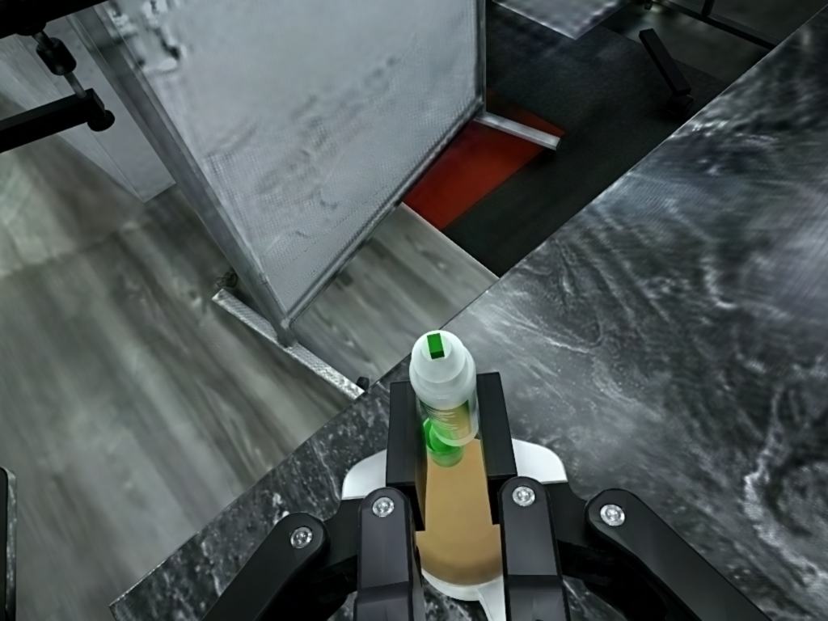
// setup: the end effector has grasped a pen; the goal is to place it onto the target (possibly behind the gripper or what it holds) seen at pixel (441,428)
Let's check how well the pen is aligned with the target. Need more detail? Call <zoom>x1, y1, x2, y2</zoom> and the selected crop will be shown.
<zoom>400, 360, 500, 460</zoom>
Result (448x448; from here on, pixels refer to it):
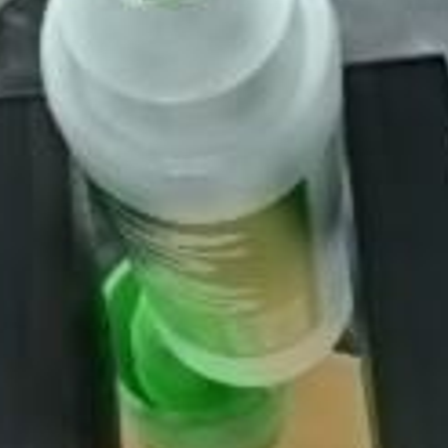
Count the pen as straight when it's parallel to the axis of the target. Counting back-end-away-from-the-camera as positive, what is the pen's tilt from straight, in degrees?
-12 degrees
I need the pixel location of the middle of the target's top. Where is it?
x=187, y=306
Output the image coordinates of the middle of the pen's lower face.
x=250, y=281
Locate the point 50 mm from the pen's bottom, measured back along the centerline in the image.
x=223, y=178
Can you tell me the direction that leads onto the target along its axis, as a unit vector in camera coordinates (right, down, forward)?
[0.12, 0.52, 0.84]
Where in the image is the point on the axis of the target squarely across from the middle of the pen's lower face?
x=184, y=293
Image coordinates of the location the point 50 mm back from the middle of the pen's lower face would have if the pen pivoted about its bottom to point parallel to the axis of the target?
x=211, y=36
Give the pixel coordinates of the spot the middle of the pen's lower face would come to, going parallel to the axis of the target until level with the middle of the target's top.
x=252, y=295
